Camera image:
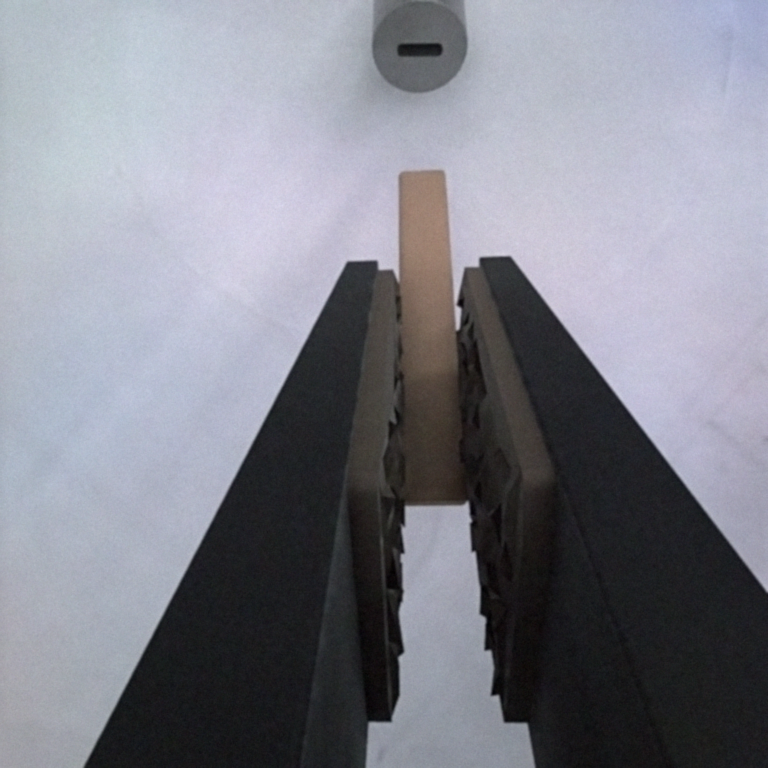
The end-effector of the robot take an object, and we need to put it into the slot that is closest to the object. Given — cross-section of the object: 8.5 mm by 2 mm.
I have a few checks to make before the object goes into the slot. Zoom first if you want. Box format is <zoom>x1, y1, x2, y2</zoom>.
<zoom>230, 0, 650, 420</zoom>
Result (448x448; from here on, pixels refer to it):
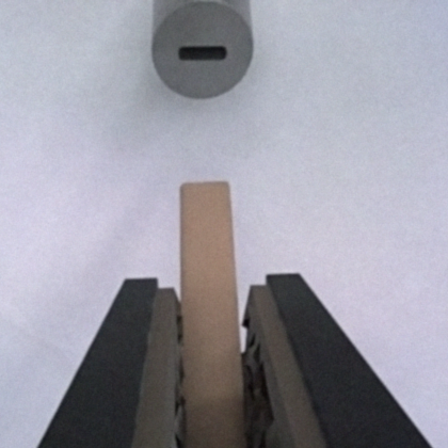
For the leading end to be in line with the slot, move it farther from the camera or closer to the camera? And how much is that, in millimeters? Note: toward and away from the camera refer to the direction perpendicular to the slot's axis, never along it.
4.9 mm closer
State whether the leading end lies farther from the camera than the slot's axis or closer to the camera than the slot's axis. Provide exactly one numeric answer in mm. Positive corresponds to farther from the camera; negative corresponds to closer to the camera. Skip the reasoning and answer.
4.9
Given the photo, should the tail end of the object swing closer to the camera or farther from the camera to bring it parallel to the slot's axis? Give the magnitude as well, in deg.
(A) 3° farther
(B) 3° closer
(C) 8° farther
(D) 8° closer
A
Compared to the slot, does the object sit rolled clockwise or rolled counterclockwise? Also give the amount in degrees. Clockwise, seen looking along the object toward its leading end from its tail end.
2° counterclockwise
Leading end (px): x=204, y=184
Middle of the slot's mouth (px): x=202, y=53
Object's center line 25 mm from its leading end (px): x=208, y=293
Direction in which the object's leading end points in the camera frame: [0.01, -0.84, 0.54]
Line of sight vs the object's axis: 38°
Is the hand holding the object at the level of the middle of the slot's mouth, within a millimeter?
No
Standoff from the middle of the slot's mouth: 29.5 mm
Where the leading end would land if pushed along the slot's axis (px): x=201, y=78
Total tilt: 3°
